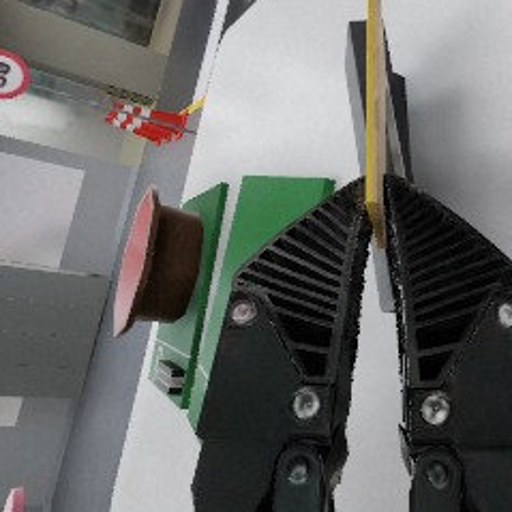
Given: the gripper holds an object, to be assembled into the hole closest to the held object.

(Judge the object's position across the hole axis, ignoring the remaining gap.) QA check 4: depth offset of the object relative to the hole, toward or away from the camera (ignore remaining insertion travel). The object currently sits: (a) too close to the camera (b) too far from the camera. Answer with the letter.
a
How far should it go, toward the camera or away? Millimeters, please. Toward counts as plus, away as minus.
-1.9 mm
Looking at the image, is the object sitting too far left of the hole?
Yes
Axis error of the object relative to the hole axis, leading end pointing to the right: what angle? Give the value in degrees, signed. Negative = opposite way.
9
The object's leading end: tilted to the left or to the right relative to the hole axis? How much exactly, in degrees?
Right, 9°
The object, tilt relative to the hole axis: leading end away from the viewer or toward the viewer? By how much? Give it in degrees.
Away, 5°
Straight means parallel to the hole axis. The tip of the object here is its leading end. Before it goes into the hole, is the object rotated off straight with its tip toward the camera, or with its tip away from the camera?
It's rotated with its tip away from the camera.
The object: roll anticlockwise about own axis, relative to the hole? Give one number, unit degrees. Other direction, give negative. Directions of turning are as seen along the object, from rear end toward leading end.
-9
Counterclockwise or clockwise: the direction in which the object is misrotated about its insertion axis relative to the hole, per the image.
clockwise
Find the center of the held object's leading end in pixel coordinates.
(381, 149)
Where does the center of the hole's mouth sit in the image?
(391, 153)
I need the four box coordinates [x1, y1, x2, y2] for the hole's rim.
[369, 66, 418, 254]
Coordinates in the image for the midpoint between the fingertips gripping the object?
(380, 187)
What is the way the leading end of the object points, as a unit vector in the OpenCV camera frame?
[0.08, 0.33, 0.94]
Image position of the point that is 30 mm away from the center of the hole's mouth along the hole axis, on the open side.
(405, 110)
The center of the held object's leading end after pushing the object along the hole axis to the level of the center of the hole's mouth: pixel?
(380, 154)
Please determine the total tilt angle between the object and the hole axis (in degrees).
10°
